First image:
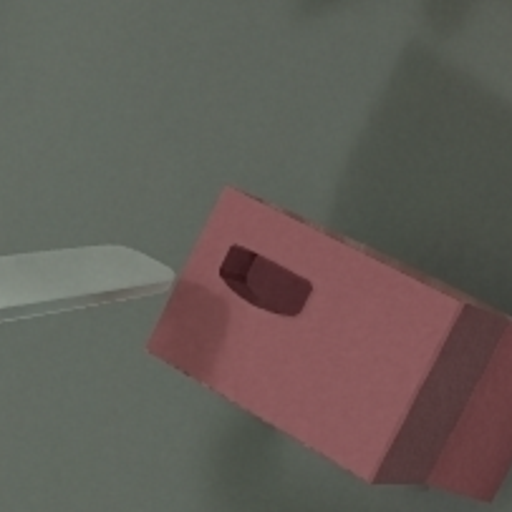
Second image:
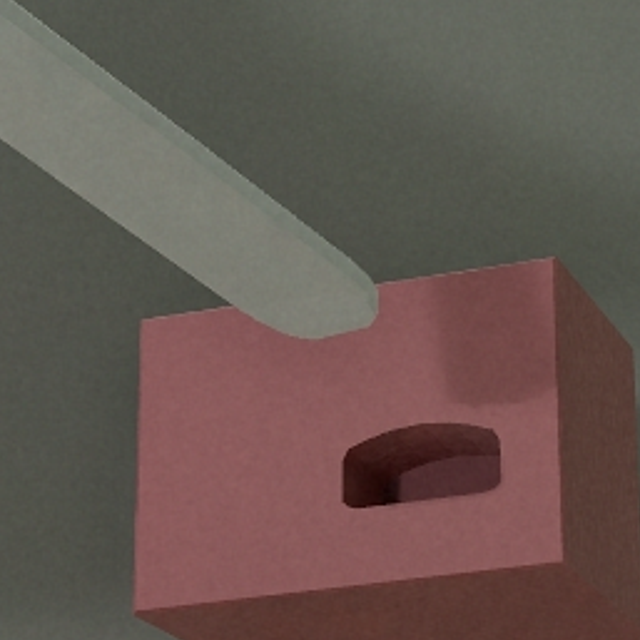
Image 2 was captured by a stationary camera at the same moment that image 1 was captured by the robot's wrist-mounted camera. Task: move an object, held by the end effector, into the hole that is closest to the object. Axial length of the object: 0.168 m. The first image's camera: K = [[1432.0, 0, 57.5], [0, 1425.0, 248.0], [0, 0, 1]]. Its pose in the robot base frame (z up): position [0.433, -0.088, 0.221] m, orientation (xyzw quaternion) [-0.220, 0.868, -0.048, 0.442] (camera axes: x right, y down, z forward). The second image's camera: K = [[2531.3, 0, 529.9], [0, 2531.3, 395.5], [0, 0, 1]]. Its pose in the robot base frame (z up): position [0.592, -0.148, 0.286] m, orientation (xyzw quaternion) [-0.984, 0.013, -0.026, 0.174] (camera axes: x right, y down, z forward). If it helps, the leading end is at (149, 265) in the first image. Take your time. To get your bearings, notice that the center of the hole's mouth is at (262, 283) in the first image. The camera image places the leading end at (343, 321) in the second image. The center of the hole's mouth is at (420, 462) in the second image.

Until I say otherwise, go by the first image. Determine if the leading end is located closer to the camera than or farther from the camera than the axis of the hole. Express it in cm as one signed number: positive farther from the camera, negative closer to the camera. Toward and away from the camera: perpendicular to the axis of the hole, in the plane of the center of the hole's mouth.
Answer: 0.46

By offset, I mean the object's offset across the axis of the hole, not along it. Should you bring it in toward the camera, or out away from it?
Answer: In toward the camera

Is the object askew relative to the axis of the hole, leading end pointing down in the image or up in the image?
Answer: Up

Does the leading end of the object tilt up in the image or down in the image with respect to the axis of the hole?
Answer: Up

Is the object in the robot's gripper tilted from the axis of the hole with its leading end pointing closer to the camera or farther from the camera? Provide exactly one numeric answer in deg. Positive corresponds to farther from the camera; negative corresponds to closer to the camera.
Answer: 10

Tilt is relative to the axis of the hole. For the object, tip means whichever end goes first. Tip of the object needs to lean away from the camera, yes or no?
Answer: No
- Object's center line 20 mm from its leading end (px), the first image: (96, 273)
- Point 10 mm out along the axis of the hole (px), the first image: (237, 275)
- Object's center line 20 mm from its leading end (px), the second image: (204, 218)
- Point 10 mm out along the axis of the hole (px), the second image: (382, 430)
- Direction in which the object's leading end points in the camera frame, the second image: [0.49, 0.38, 0.78]
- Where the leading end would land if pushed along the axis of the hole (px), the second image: (460, 427)
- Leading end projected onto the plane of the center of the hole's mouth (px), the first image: (234, 289)

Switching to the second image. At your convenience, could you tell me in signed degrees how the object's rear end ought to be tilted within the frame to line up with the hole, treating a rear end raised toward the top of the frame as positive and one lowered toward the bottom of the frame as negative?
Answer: -6°
